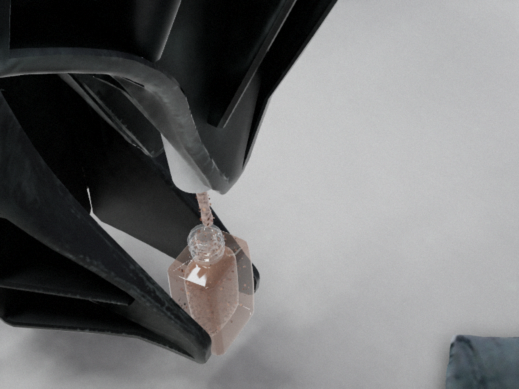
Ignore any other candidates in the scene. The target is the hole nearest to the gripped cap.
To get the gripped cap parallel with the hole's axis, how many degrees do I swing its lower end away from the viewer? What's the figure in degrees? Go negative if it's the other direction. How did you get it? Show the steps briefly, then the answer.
If it were straight, the gripped cap would be seen about 43° from end-on
It's seen about 36° from end-on
Its rear end leans 43 - 36 = 7° toward the viewer, so its lower end points away from the viewer
Answer: -7

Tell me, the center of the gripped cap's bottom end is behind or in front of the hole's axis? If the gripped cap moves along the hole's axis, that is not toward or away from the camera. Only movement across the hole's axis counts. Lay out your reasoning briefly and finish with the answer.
Lower end at [209, 222], hole at [205, 234]
Gap along the axis ≈ 10.7 mm
Pushed straight in, it lands at [212, 245]
Its miss has a component of 12.0 px toward the viewer
Scale that way ≈ 2.3 px/mm
Offset = 12.0 / 2.3 = 5.2 mm
Answer: in front

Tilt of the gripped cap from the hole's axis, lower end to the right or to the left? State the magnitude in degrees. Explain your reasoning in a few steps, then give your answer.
Lower end at [209, 222]
20 mm back along its center line: [200, 183]
If it were straight, that would be at [202, 175]
The difference has a component of 2.8 px to the left
At about 3.47 px/mm, that's 2.8 / 3.47 = 0.8 mm
Its rear end leans asin(0.8 / 20) = 2° that way, so its lower end points to the right
Answer: 2 deg right

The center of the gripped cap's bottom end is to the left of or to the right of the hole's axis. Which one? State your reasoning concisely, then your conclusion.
Lower end at [209, 222], hole at [205, 234]
Gap along the axis ≈ 10.7 mm
Pushed straight in, it lands at [212, 245]
Its miss has a component of 5.4 px to the right
Scale that way ≈ 3.11 px/mm
Offset = 5.4 / 3.11 = 1.7 mm
Answer: right
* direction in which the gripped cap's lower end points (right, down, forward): [0.06, 0.60, 0.80]
